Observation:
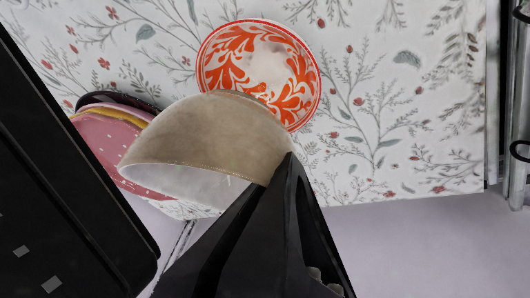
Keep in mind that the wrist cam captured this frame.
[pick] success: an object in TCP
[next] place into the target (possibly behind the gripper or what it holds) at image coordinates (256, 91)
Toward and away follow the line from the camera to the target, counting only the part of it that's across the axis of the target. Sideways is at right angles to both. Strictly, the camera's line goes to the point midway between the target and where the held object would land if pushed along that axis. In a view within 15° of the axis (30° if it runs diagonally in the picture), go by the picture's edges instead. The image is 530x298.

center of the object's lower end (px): [236, 114]
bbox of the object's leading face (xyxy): [197, 88, 273, 133]
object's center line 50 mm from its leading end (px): [220, 174]
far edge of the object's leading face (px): [227, 129]
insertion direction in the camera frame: [0.23, -0.71, 0.66]
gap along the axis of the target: 36.2 mm
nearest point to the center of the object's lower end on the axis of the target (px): [244, 116]
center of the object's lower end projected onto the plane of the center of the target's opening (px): [248, 89]
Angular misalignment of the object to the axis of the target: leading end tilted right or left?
left
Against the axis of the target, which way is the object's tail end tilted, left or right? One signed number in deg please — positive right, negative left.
10.3
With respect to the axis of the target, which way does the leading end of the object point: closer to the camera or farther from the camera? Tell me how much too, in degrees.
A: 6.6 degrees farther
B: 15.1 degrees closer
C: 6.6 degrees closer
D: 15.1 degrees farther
B
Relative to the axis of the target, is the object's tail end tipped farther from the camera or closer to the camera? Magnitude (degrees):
farther, 15.1 degrees
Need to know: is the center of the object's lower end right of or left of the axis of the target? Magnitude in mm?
left, 6.4 mm
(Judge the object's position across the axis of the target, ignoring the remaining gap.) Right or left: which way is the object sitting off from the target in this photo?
left
